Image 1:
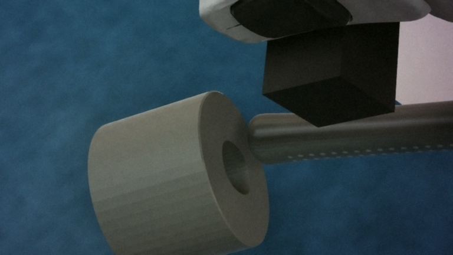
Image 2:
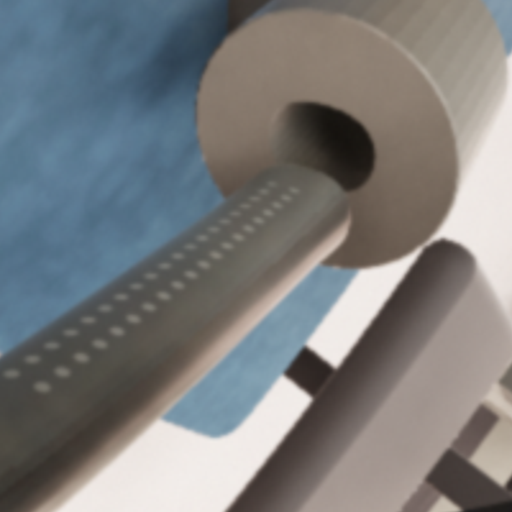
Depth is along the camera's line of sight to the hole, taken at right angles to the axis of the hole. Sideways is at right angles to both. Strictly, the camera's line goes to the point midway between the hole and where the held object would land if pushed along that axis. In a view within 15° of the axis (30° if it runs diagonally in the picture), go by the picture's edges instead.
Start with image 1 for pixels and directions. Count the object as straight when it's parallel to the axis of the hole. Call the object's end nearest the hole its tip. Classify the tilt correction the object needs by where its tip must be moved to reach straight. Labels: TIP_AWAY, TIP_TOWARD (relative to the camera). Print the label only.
TIP_TOWARD

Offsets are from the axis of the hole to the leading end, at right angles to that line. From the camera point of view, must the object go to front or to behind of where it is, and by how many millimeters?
To front, 2.4 mm

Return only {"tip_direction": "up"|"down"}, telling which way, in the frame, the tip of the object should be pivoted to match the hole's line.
{"tip_direction": "down"}

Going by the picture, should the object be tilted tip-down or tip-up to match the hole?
tip-down

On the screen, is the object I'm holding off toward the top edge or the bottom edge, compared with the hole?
top
